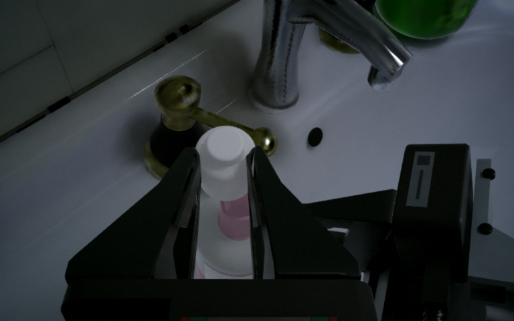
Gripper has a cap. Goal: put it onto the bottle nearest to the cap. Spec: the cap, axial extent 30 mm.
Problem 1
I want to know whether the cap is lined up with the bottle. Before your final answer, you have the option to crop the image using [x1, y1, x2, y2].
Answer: [140, 90, 310, 260]
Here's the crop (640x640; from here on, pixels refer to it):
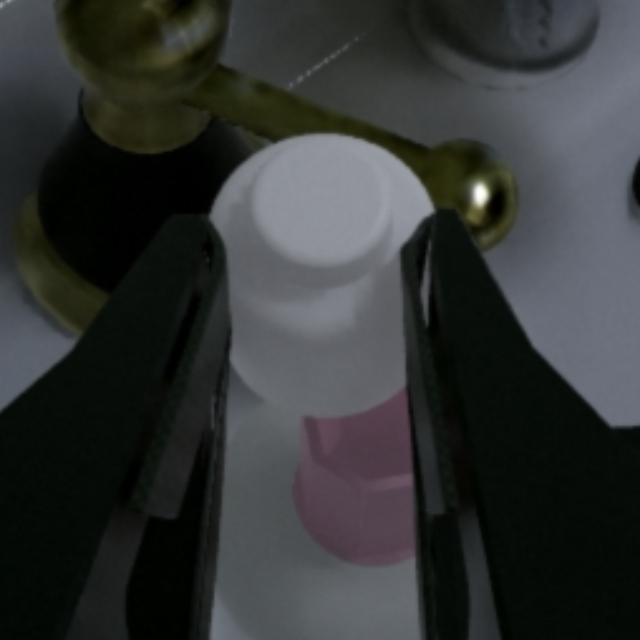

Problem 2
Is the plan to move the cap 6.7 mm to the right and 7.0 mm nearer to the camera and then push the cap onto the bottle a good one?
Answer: Not yet. Tilt the cap's back end 7° further from the camera, pivoting on its leading end. Then make that move, and slide it straight on.
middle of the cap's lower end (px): (327, 317)
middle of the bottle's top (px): (380, 420)
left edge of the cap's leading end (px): (221, 312)
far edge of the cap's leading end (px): (334, 222)
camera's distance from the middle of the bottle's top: 20.3 cm
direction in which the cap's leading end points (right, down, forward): [-0.04, 0.41, 0.91]
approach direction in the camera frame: [-0.07, 0.52, 0.85]
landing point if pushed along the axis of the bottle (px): (326, 362)
